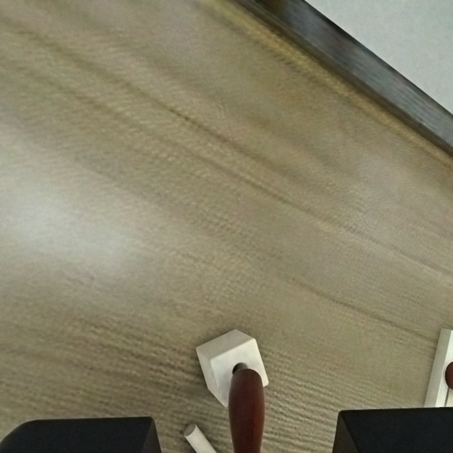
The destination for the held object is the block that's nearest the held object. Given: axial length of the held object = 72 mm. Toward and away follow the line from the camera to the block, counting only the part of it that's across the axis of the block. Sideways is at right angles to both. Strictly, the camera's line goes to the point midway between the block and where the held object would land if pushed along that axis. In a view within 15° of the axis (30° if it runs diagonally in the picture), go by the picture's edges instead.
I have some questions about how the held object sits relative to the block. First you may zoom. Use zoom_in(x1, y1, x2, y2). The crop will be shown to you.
zoom_in(150, 263, 340, 453)
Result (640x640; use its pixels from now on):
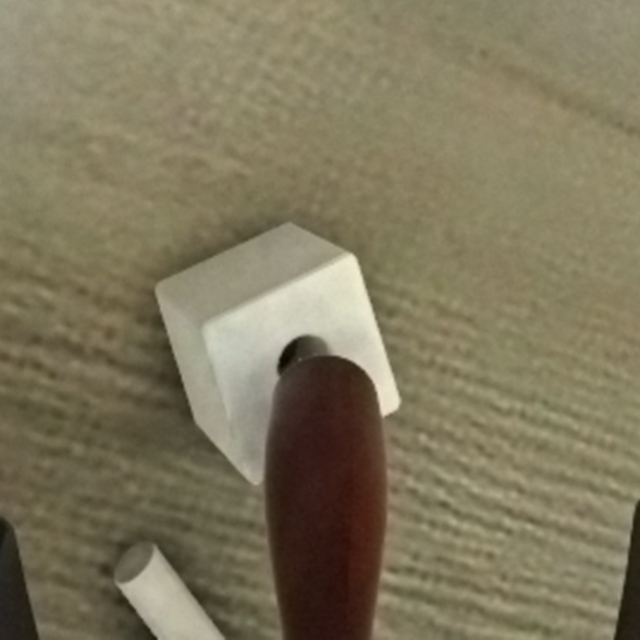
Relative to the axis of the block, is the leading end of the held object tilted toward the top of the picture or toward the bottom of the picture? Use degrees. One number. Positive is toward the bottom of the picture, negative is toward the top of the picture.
-28
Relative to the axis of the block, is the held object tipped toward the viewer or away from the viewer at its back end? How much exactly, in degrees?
Toward, 7°
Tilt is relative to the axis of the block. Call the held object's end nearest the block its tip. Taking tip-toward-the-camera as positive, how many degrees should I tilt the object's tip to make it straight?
7 degrees
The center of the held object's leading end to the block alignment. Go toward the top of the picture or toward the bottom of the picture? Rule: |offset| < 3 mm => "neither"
neither
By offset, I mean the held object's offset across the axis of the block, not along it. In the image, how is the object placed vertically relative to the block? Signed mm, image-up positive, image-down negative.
-2.0 mm
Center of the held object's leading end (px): (324, 399)
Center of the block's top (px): (306, 368)
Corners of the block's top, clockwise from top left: (201, 326), (356, 251), (404, 408), (253, 492)
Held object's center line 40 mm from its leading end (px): (334, 602)
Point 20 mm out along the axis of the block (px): (360, 409)
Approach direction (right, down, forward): [-0.38, 0.08, 0.92]
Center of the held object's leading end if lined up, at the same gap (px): (325, 382)
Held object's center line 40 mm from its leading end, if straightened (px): (456, 503)
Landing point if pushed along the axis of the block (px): (306, 384)
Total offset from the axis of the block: 2.6 mm
